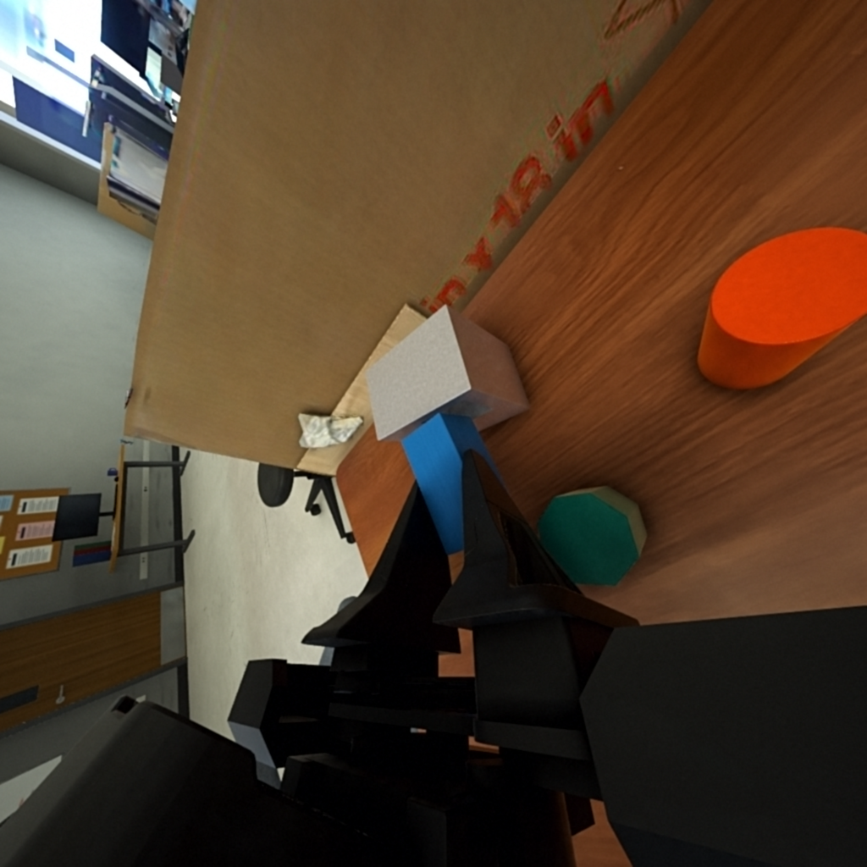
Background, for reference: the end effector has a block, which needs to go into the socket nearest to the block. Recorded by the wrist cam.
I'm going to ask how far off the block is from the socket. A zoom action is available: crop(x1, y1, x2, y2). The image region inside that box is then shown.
crop(350, 360, 540, 550)
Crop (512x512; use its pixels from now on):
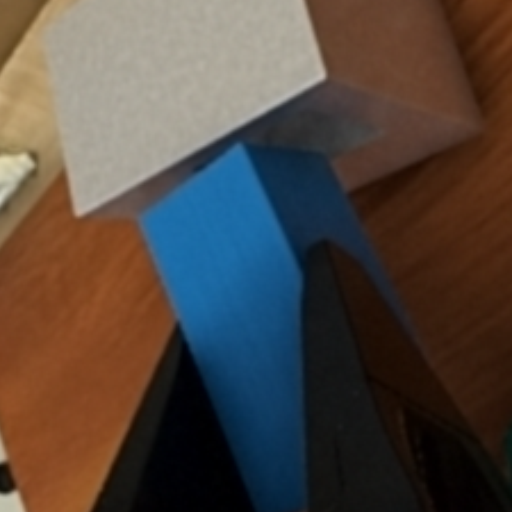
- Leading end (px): [232, 182]
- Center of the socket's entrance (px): [291, 151]
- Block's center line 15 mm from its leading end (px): [263, 250]
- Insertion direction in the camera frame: [-0.23, -0.93, 0.28]
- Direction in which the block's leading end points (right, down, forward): [-0.39, -0.87, 0.30]
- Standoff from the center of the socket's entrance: 5.0 mm
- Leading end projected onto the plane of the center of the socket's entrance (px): [227, 159]
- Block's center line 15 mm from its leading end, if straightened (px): [251, 255]
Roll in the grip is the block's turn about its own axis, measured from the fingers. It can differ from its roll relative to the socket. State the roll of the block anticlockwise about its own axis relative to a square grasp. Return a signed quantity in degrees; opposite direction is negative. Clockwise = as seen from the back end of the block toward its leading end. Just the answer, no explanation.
0
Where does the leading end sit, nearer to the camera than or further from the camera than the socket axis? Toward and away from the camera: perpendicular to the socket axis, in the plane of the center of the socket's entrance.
Nearer
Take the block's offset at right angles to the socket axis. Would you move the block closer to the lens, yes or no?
No
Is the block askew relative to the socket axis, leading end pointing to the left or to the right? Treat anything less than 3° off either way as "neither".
Left
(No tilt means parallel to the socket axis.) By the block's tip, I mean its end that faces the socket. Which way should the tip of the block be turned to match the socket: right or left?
Right
